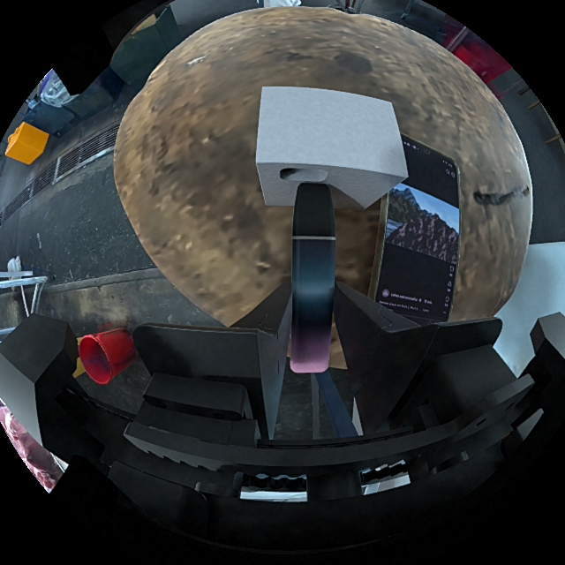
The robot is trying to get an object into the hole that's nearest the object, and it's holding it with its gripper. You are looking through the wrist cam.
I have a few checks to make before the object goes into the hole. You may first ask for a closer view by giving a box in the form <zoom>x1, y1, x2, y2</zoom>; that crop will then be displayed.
<zoom>170, 120, 410, 360</zoom>
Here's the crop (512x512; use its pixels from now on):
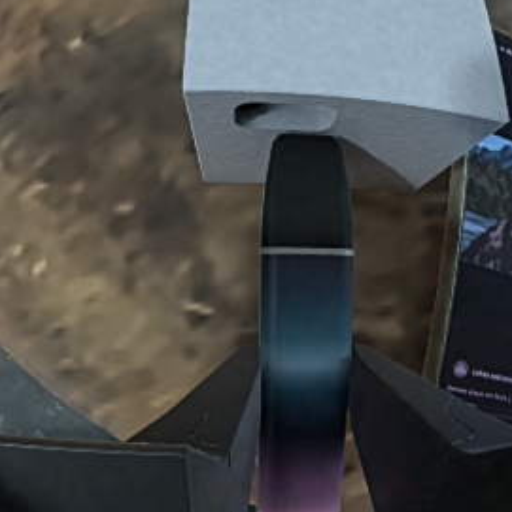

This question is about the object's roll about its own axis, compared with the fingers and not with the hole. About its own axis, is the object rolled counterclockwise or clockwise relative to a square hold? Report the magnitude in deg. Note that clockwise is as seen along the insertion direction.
1 degree clockwise

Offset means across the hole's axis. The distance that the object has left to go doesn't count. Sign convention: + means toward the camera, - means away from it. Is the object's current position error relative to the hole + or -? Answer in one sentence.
The error is -.

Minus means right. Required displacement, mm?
4.7 mm

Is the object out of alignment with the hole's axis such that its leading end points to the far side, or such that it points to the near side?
Near side

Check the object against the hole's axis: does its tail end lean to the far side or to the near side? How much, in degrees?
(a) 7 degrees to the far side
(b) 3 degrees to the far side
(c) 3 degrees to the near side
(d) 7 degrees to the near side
a

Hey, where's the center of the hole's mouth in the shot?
[284, 117]

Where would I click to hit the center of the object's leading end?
[306, 136]

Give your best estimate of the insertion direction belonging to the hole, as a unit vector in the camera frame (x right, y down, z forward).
[0.02, -1.00, -0.04]

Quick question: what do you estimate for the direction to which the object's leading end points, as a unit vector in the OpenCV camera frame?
[0.00, -0.99, -0.17]

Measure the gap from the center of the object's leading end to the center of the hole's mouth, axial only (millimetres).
0.8

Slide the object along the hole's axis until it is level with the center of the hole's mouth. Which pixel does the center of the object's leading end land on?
[305, 133]
